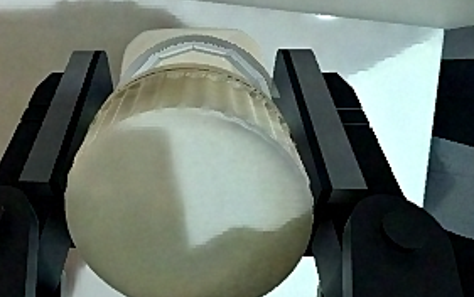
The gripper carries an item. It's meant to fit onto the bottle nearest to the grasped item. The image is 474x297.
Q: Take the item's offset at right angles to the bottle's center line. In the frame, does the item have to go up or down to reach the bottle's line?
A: It has to go up in the frame.

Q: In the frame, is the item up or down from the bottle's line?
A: It's down from the line in the frame.

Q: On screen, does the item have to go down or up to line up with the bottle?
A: Up

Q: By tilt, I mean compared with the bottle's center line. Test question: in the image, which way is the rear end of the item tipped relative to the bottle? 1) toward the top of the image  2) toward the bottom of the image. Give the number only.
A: 2

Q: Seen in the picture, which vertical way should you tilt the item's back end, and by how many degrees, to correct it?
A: Up, 18°

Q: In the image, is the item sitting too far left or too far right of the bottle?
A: Left
